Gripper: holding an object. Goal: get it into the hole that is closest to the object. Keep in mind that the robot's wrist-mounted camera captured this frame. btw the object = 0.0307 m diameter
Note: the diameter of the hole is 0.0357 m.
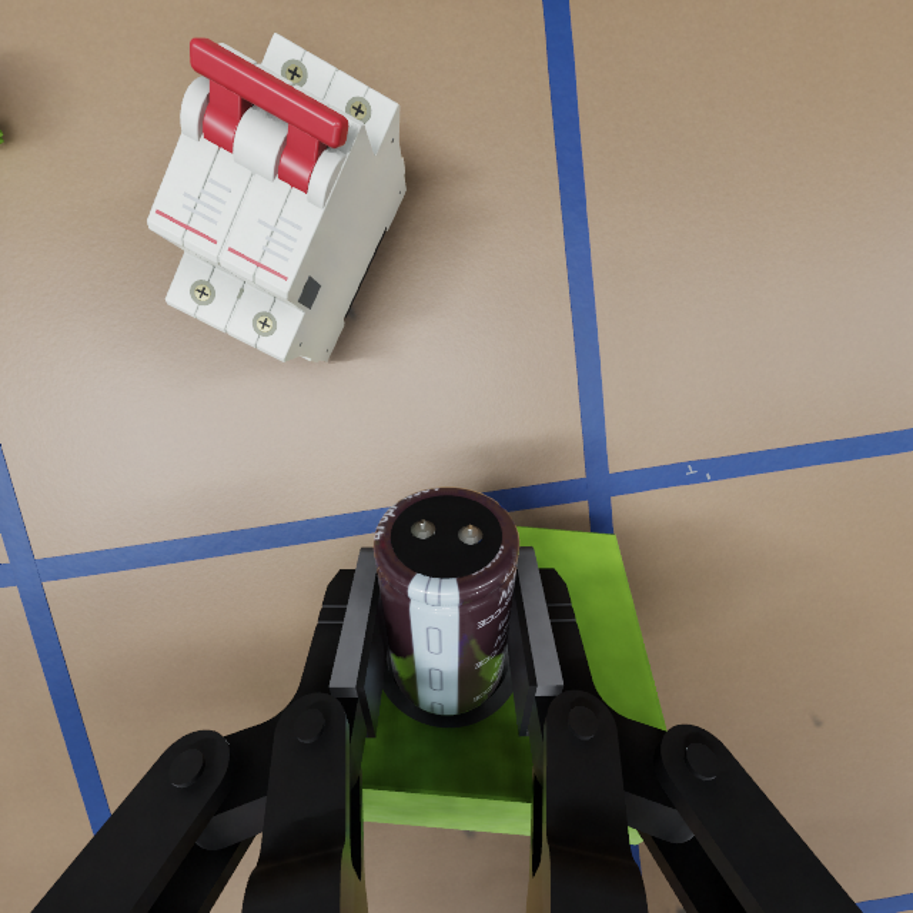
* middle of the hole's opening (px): x=448, y=644
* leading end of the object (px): x=448, y=658
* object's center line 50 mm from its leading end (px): x=446, y=533
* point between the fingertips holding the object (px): x=447, y=588
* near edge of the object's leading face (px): x=441, y=717
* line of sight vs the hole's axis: 26 deg
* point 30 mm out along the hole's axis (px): x=454, y=587
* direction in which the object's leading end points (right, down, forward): [-0.01, 0.80, 0.60]
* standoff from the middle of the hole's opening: 1.7 mm
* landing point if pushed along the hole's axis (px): x=447, y=661
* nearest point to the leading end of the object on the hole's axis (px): x=448, y=641
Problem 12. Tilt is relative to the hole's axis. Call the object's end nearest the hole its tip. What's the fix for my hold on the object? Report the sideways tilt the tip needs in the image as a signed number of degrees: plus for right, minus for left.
-4°
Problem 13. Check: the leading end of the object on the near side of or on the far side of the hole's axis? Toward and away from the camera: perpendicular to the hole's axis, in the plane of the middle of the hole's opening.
near side
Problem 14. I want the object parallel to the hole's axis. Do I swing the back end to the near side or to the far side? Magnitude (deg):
near side, 4 deg
